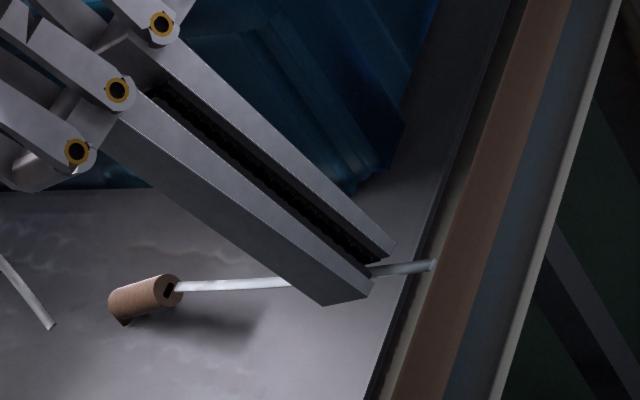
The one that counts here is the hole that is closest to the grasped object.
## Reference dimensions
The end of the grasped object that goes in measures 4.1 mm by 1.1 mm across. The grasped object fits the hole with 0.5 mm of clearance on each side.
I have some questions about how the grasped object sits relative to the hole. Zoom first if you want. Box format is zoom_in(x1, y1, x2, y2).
zoom_in(130, 240, 230, 340)
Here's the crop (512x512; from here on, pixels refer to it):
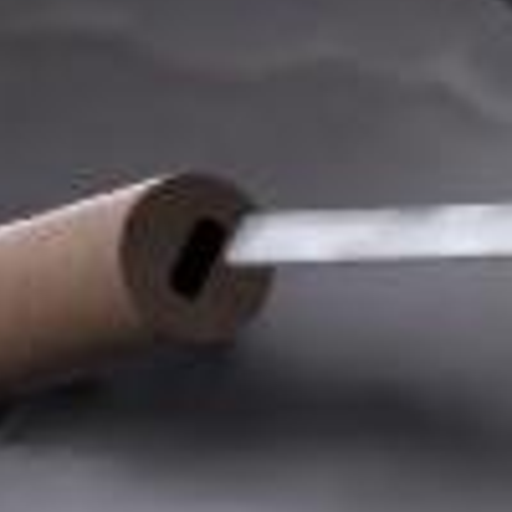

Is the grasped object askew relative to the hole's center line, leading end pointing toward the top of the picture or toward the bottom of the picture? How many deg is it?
Up, 6 degrees

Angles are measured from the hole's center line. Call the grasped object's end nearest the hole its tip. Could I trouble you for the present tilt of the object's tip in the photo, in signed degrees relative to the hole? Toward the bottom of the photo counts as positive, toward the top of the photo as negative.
-6°

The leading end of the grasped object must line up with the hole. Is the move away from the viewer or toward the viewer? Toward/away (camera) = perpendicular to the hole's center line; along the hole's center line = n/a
Toward

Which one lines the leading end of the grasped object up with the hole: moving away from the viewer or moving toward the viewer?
Toward

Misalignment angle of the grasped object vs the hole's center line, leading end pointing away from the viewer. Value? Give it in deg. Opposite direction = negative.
-5

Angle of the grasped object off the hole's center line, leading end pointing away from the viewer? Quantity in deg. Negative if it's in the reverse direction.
-5
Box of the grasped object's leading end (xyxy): [224, 214, 259, 268]
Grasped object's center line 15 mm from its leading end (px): (375, 229)
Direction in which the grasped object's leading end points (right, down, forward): [-0.58, 0.09, 0.81]
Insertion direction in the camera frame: [-0.49, 0.17, 0.85]
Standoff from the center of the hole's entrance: 2.6 mm
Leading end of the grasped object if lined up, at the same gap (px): (215, 252)
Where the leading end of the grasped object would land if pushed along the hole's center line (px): (223, 246)
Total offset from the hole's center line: 1.8 mm
